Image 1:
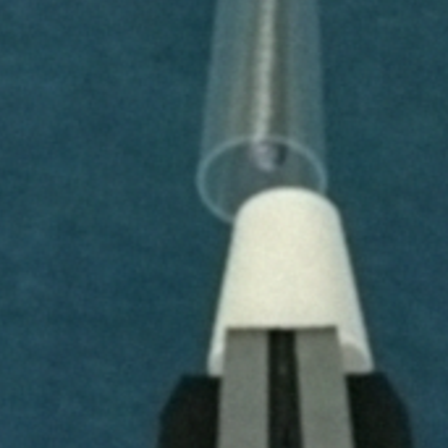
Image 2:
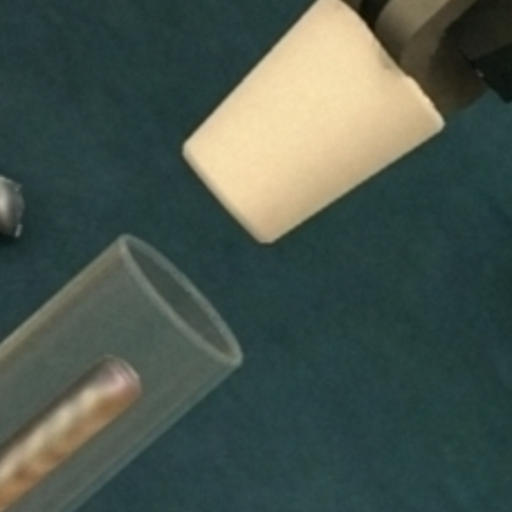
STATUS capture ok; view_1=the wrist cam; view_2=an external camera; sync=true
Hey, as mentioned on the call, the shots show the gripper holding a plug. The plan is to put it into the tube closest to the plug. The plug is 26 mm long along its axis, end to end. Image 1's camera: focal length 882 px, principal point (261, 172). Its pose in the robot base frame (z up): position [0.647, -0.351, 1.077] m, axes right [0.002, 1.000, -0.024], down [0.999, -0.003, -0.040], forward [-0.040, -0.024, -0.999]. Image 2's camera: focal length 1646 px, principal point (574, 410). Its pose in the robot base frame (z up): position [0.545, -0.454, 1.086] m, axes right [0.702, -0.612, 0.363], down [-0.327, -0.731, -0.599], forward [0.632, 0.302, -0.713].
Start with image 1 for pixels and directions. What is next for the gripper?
Swing the plug's rear end 4° to the near side, pivoting on its leading end. Move the plug 4.0 mm left and 4.4 mm to the far side. Then slide it straight in.
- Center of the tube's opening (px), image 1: (261, 185)
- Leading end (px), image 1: (287, 220)
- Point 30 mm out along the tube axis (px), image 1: (258, 334)
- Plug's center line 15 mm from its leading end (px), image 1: (288, 303)
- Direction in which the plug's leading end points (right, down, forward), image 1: [0.01, -0.72, 0.69]
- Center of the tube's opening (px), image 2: (183, 298)
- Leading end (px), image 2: (223, 197)
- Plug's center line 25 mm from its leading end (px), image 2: (382, 63)
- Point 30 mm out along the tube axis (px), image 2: (366, 134)
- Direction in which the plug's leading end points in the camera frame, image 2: [-0.76, 0.65, 0.00]
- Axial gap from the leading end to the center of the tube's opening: 12.2 mm
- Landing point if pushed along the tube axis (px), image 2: (148, 265)
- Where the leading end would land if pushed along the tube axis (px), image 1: (287, 165)
